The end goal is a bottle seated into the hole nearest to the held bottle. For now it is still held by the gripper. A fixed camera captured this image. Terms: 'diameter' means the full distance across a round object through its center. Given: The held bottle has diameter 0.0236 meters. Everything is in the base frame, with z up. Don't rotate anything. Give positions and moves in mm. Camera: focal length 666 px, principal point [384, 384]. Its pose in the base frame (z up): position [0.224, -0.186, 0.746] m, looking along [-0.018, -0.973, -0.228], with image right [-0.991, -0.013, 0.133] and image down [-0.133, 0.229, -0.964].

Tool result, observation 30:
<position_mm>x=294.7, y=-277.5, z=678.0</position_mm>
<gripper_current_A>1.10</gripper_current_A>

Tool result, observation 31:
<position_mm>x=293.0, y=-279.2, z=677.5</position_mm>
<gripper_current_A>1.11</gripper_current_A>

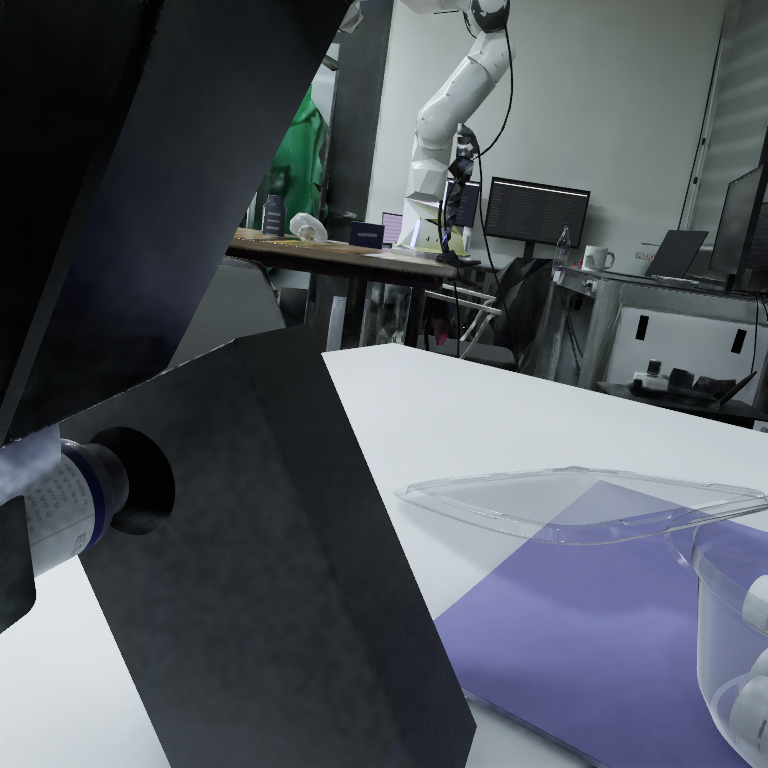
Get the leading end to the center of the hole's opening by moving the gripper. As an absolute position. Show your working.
Now at x=293.0, y=-279.2, z=677.5
Move by x=-4.8, y=-3.5, z=-1.1
x: 293.0 - 4.8 = 288.2
y: -279.2 - 3.5 = -282.7
z: 677.5 - 1.1 = 676.4
So: x=288.2, y=-282.7, z=676.4

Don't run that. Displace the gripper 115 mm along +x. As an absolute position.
x=408.0, y=-279.2, z=677.5
